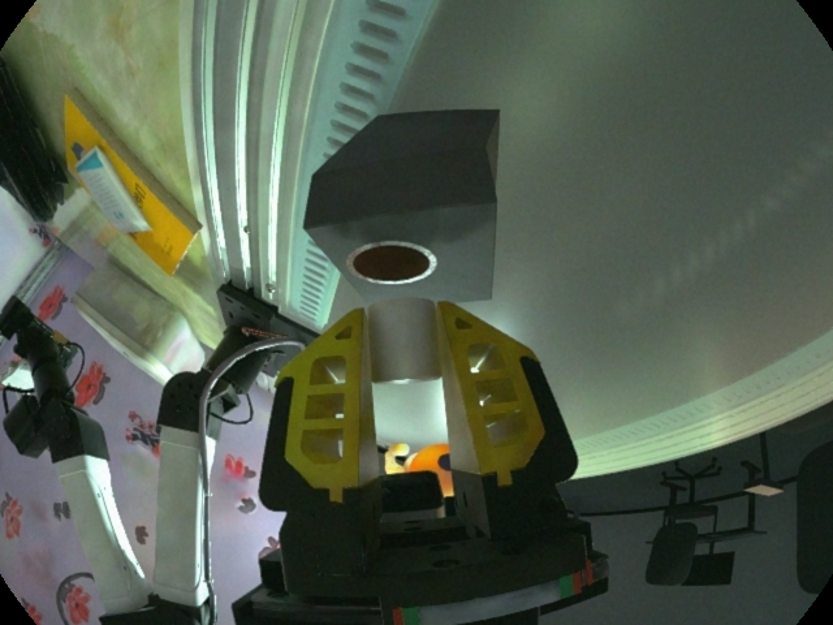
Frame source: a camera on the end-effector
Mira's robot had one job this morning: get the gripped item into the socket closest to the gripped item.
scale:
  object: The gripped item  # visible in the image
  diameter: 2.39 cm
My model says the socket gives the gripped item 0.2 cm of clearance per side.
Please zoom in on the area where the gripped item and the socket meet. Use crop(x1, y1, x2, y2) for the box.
crop(280, 220, 510, 450)
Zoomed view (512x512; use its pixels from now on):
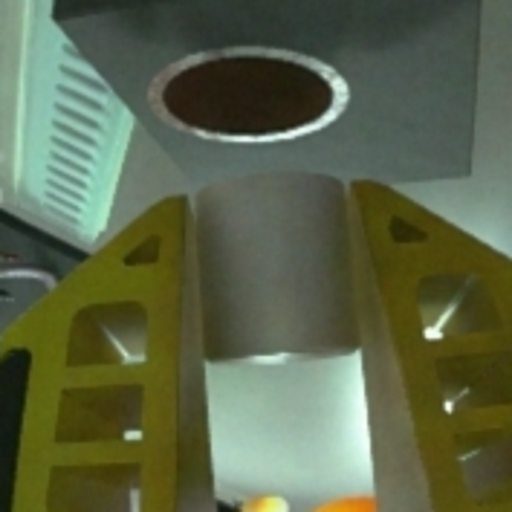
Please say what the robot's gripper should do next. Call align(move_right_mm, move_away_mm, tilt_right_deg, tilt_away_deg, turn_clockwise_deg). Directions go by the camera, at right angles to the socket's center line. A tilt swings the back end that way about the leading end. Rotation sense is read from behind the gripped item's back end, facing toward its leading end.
align(-3.4, -3.3, -3, -5, 0)
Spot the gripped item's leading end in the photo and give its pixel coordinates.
(269, 194)
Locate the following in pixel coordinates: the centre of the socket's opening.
(248, 100)
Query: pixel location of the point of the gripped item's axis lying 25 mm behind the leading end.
(282, 352)
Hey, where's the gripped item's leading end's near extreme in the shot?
(271, 172)
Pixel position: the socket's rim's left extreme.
(162, 101)
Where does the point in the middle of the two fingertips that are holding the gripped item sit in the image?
(270, 202)
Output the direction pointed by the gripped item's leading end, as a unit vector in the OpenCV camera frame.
[-0.09, -0.96, 0.25]
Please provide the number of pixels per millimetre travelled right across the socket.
6.2
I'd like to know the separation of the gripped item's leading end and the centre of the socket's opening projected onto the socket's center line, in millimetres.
15 mm
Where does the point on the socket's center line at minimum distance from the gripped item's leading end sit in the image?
(248, 187)
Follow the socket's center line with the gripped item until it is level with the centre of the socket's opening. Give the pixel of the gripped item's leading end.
(268, 109)
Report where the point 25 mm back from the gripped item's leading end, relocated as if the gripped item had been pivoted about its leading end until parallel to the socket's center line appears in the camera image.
(272, 351)
